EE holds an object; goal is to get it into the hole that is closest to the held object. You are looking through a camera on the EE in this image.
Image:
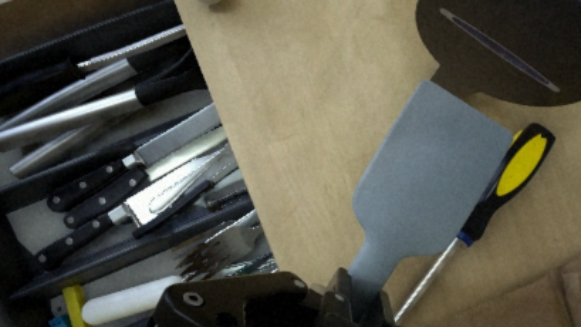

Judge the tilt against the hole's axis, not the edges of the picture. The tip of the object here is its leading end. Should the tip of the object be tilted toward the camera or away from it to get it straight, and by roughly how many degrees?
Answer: Away from the camera, 9°

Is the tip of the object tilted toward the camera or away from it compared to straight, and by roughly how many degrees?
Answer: Toward the camera, 9°

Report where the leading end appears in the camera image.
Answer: (471, 106)

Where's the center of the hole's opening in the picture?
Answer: (501, 51)

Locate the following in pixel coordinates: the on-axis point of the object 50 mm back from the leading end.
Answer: (416, 196)

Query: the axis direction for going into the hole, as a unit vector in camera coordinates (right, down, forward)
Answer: [0.50, -0.87, 0.04]

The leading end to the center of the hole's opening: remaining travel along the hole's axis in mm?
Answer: 30.9 mm

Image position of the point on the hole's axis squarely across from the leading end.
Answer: (470, 106)

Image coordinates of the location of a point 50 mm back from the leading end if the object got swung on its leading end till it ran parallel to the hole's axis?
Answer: (420, 196)

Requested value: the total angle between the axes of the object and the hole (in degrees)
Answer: 9°
